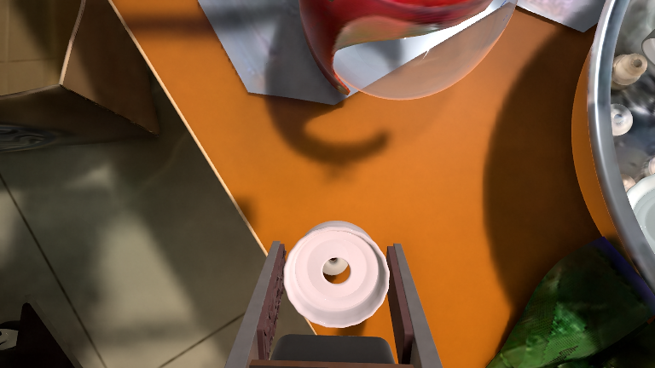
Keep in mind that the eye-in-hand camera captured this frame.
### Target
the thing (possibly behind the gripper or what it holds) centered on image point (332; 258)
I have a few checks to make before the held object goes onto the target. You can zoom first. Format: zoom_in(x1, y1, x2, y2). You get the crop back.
zoom_in(260, 190, 400, 330)
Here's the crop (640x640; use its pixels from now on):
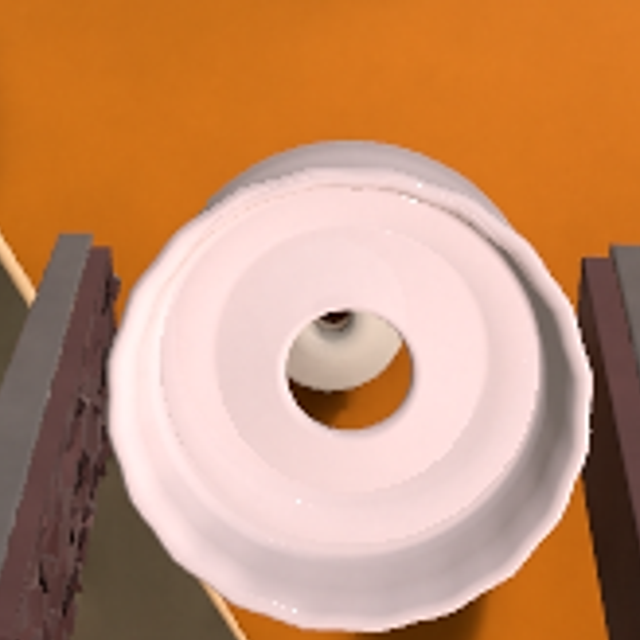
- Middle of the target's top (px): (331, 314)
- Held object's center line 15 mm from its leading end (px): (348, 375)
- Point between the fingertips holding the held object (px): (348, 326)
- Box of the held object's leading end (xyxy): [162, 140, 540, 503]
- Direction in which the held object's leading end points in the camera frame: [0.04, -0.14, 0.99]
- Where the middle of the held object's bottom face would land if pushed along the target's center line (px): (350, 318)
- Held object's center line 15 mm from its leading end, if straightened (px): (348, 342)

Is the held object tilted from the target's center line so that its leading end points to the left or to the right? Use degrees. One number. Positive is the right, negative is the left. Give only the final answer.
0

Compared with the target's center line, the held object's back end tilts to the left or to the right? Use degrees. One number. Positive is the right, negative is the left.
0

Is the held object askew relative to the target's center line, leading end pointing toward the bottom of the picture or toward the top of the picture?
Up

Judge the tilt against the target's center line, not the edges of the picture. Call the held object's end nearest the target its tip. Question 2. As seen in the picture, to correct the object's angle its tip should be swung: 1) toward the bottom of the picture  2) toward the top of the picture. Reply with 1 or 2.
1
